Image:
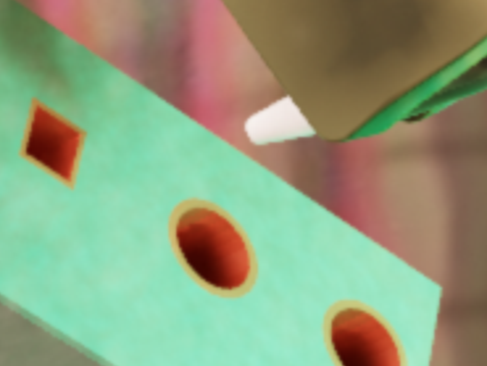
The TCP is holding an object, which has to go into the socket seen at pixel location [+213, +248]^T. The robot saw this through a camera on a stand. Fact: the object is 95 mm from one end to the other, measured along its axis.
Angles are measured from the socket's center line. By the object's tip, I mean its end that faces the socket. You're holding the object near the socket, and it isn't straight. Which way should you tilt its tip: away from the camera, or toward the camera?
away

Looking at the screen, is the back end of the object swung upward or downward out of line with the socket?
downward

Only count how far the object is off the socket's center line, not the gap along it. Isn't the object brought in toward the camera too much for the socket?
Yes

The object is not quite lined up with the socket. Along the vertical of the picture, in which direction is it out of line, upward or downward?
Upward

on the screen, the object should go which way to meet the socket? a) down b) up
a

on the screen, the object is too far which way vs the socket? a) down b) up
b
